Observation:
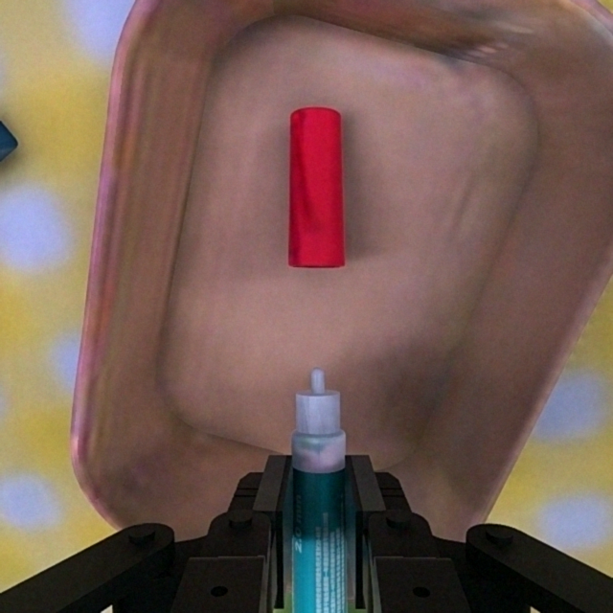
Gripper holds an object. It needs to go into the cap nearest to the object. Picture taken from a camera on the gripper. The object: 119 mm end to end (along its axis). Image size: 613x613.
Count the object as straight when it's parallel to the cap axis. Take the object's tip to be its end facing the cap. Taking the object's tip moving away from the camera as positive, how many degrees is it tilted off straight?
2°
